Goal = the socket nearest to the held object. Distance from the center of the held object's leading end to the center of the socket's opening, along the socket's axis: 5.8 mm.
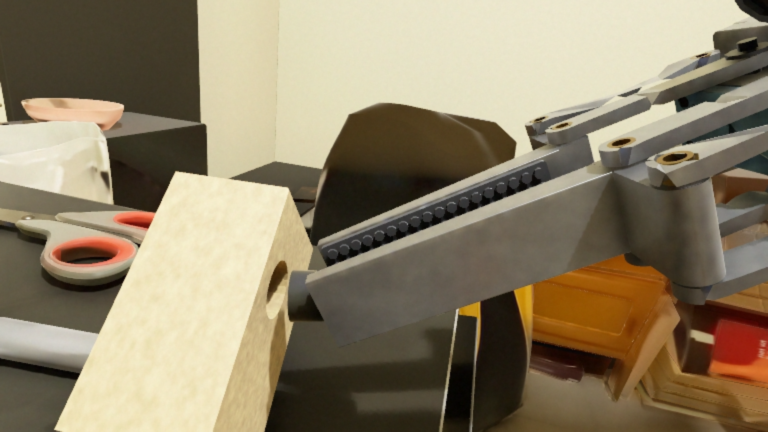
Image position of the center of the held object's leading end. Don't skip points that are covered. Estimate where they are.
(292,295)
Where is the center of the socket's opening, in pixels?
(277,289)
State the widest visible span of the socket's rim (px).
60
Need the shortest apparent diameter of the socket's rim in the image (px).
18
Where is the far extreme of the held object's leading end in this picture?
(296,296)
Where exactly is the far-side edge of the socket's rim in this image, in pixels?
(285,290)
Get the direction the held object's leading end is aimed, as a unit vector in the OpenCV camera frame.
[-1.00, -0.02, -0.03]
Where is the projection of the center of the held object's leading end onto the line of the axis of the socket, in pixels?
(295,292)
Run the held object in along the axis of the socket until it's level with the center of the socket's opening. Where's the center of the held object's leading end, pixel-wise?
(273,292)
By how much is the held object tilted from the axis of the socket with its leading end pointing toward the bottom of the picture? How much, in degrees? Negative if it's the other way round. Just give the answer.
9
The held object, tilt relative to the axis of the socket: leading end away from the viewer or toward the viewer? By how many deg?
5 degrees toward
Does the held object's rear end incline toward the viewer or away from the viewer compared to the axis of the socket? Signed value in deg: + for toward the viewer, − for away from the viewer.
-5
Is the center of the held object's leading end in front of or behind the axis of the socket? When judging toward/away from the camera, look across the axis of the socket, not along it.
in front
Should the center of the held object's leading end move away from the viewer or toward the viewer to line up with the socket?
away
